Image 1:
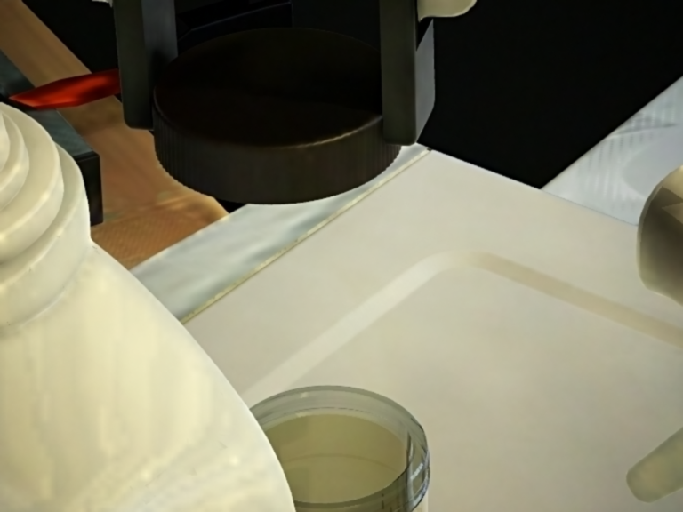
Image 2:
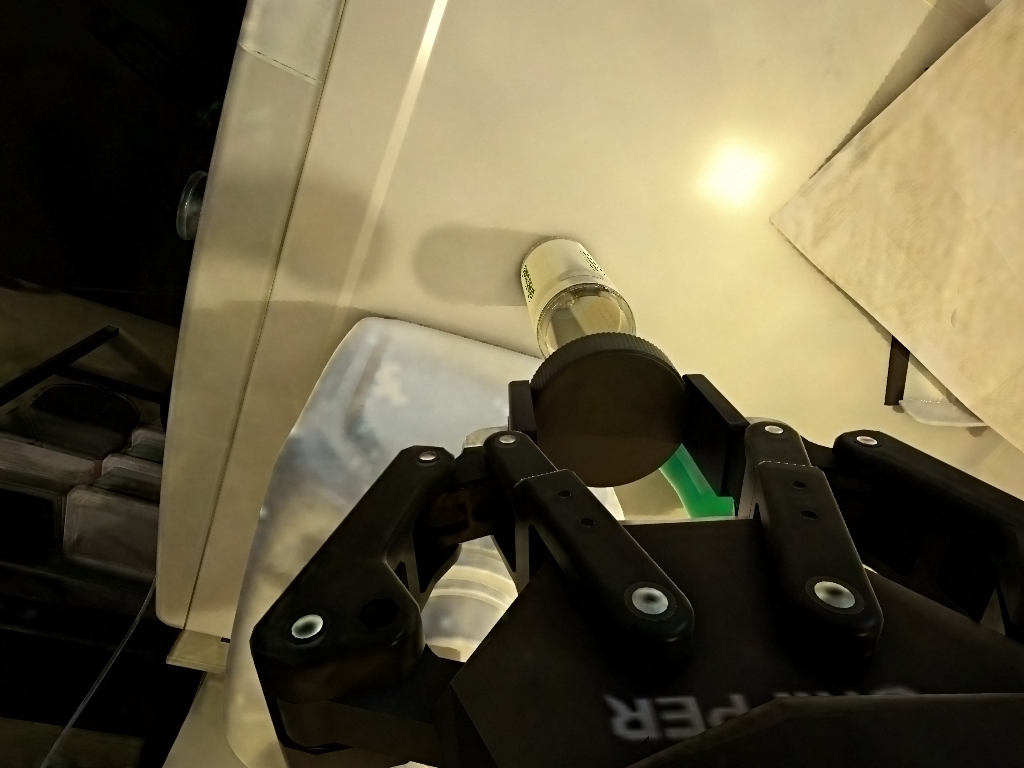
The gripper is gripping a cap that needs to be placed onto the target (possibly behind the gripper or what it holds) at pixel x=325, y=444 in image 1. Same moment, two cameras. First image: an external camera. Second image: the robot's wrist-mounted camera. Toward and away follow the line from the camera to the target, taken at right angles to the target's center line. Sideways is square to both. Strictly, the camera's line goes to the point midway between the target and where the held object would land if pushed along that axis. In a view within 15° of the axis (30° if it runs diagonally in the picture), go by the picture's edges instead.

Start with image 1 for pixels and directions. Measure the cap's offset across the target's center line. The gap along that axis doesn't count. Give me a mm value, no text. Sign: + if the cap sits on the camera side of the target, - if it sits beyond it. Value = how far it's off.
-9.0
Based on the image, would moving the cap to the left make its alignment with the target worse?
Yes
